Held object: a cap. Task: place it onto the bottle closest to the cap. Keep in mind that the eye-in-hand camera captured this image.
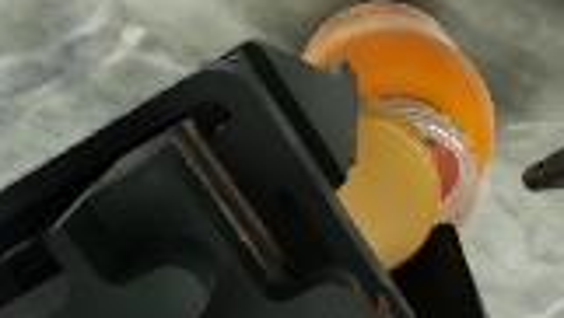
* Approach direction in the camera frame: [-0.01, -0.23, 0.97]
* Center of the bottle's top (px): [405, 195]
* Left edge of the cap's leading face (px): [261, 190]

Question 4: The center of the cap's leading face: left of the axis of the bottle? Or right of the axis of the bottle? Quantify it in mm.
13 mm left
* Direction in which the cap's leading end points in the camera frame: [-0.05, -0.20, 0.98]
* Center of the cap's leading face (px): [347, 178]

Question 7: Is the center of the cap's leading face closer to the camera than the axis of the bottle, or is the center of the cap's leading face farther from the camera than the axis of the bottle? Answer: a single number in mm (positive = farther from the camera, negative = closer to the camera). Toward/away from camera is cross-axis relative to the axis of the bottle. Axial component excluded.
-8

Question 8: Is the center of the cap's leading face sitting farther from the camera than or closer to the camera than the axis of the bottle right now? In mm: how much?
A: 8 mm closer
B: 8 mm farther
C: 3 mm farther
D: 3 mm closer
A
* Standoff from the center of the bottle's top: 5 mm
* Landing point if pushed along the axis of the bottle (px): [347, 170]
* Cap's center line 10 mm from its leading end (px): [349, 194]
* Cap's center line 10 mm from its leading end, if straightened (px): [348, 195]

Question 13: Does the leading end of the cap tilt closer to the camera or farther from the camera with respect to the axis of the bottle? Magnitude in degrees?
1 degree farther
